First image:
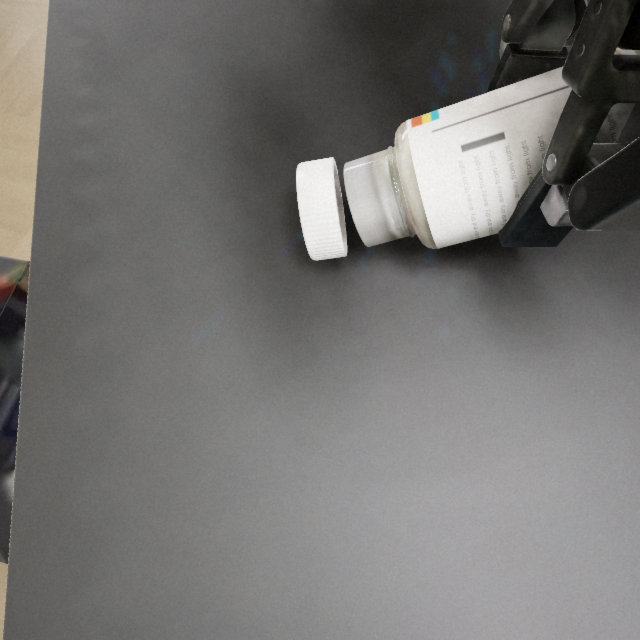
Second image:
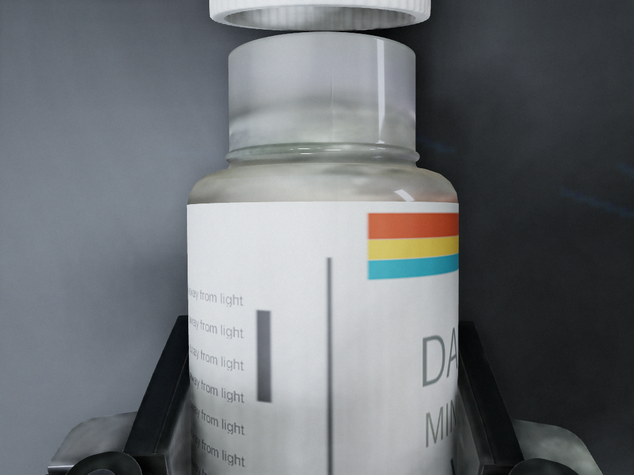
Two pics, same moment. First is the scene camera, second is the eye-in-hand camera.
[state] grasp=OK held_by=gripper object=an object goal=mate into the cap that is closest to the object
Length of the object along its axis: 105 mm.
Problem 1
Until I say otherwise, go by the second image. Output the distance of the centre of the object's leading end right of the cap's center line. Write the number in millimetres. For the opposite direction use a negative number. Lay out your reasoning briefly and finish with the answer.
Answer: Leading end at [321, 61], cap at [319, 20]
Gap along the axis ≈ 7.3 mm
Pushed straight in, it lands at [321, 20]
Its miss has a component of 1.9 px right
Scale that way ≈ 5.42 px/mm
Offset = 1.9 / 5.42 = 0.4 mm
Answer: 0.4
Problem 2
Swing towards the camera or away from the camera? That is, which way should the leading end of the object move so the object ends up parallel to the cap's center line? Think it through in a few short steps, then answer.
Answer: If it were straight, the object would be seen about 87° from end-on
It's seen about 75° from end-on
Its rear end leans 87 - 75 = 12° towards the camera, so its leading end points away from the camera
Answer: Towards
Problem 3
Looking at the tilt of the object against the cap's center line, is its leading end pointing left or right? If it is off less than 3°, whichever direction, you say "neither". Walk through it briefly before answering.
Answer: Leading end at [321, 61]
50 mm back along its center line: [323, 325]
If it were straight, that would be at [321, 310]
The difference has a component of 1.5 px right
At about 4.99 px/mm, that's 1.5 / 4.99 = 0.3 mm
Its rear end leans asin(0.3 / 50) = 0° that way
Answer: neither
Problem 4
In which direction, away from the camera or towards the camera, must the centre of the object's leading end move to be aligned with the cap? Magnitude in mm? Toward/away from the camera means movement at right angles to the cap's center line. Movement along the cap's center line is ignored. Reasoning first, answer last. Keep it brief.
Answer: The second image: leading end at [321, 61], cap at [319, 20]
The first image: leading end at [358, 205], cap at [340, 207]
Let g be the gap along the axis, d the offset away from the second image's camera, and s the offset to the right in the second image
s ≈ 0.4 mm
In the second image it looks 7.3 mm out along the axis: 0.99 g + 0.11 d = 7.3
In the first image it looks 0.2 mm across the axis (down is positive): 0.63 d - 0.78 s = 0.2
Solving: g = 7.3 mm, d = 0.8 mm
Answer: Towards, 0.8 mm
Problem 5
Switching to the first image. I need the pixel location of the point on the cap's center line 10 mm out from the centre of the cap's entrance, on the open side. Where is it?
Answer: [364, 204]
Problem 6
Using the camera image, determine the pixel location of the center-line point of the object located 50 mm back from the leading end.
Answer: [484, 167]
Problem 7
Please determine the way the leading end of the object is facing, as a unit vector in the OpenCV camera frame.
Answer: [-0.92, 0.21, 0.32]
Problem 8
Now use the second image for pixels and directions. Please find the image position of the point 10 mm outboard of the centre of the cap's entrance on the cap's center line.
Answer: [319, 76]
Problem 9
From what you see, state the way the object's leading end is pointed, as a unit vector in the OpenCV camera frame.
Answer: [-0.01, -1.00, -0.04]
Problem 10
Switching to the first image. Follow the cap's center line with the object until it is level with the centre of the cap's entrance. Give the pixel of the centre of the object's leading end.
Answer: [340, 208]
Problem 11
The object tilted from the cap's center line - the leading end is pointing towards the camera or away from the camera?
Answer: Away
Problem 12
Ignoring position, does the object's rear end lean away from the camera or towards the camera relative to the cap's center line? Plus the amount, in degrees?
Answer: Towards, 9°
